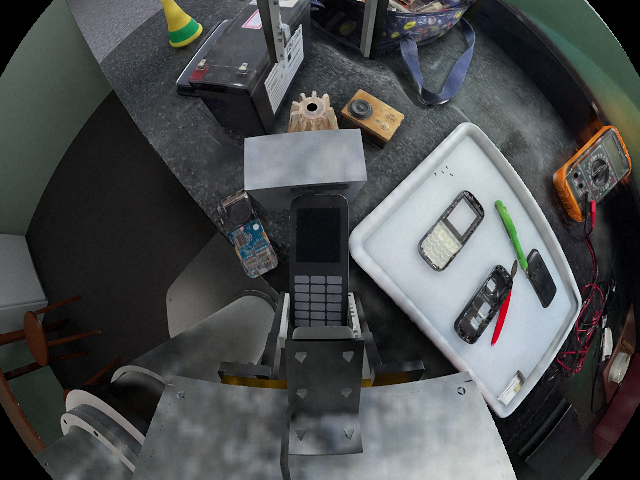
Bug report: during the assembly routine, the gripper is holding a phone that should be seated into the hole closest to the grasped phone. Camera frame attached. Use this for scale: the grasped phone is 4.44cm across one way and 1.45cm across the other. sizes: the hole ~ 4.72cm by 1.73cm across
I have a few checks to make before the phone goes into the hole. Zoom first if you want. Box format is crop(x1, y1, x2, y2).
crop(250, 140, 440, 330)
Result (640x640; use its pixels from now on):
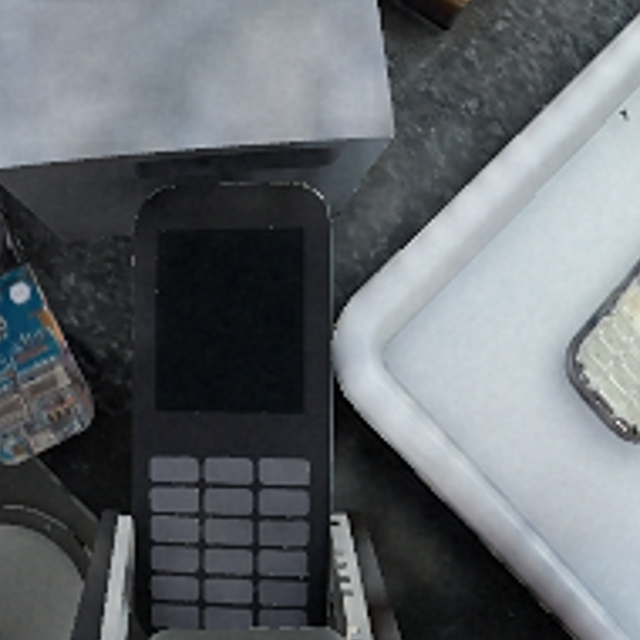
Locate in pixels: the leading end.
(234, 188)
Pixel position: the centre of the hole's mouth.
(235, 162)
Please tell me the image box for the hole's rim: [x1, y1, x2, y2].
[126, 145, 344, 180]
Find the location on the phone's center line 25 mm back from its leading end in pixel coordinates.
(234, 297)
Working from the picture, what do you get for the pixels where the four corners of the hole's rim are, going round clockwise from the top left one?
(126, 161), (344, 145), (334, 165), (134, 180)
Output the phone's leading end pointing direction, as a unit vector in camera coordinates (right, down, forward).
[0.01, -1.00, 0.05]
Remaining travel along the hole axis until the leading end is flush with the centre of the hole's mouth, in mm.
5.0 mm
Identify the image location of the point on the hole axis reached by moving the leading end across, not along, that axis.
(237, 184)
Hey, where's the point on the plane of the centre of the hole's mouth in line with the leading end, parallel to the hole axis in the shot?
(232, 167)
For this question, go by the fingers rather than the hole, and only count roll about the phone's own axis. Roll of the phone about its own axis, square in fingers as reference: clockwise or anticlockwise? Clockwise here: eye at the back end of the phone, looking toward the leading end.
Anticlockwise
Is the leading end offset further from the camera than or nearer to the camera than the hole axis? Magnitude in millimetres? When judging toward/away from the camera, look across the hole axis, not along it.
Can't tell exactly from this view: probably between 1.0 mm nearer and 12.0 mm further. A closer look or another angle would help.
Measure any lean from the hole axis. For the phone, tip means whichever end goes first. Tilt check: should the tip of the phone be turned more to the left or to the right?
left
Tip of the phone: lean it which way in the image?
Left
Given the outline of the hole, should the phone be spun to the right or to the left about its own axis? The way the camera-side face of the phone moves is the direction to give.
Right
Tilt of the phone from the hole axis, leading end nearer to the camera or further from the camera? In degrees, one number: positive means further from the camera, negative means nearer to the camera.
0
